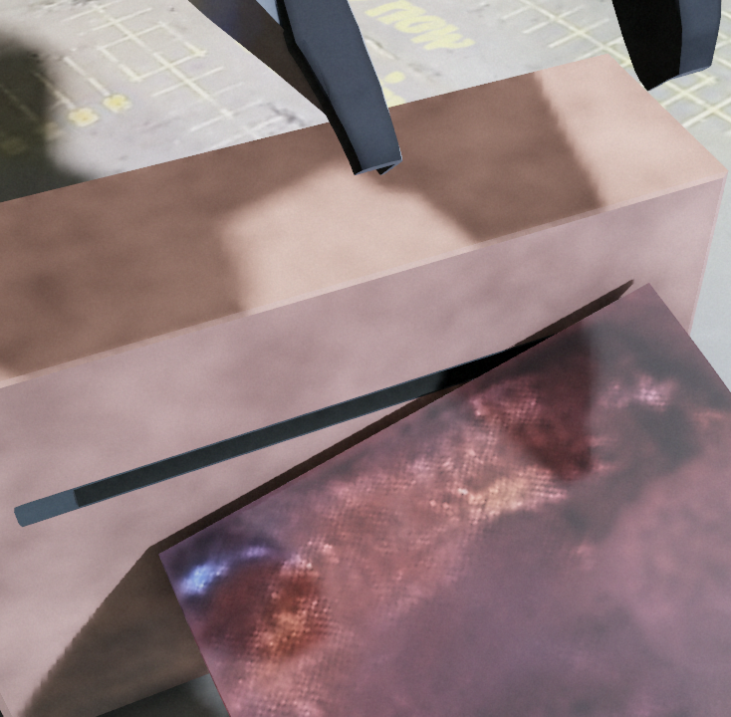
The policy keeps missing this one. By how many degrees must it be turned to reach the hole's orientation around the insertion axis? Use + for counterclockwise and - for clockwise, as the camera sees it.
-17°

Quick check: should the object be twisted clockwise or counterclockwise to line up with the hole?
clockwise

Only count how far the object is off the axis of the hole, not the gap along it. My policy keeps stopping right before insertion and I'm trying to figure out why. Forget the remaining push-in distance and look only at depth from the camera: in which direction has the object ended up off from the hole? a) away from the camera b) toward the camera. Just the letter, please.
a

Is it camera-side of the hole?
No.

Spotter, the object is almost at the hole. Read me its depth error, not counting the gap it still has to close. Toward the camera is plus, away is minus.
-4.2 mm

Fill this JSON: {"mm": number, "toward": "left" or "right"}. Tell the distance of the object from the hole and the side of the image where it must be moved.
{"mm": 4.2, "toward": "left"}

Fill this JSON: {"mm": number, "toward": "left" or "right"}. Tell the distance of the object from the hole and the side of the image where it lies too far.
{"mm": 4.2, "toward": "right"}

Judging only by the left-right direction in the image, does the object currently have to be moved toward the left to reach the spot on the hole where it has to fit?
Yes
